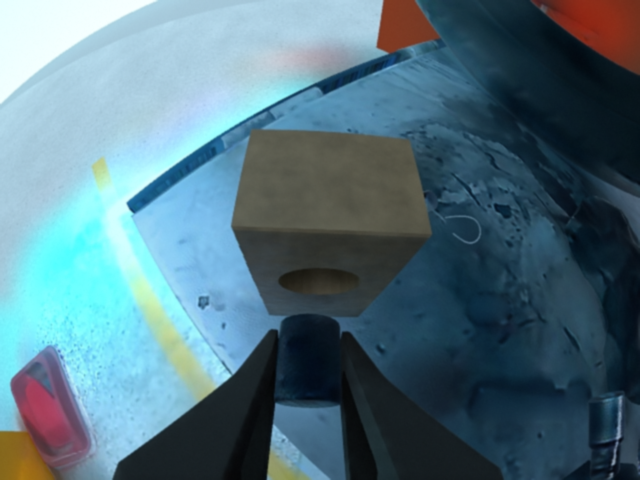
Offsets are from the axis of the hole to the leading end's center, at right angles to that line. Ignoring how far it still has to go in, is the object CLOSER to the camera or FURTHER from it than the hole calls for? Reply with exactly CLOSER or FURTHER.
FURTHER
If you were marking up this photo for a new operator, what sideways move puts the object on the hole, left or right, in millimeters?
Right, 3.4 mm
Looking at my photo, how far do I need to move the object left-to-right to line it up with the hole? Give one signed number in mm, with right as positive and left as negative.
+3.4 mm
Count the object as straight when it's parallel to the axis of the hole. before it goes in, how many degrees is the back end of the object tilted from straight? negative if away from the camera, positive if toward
+13°
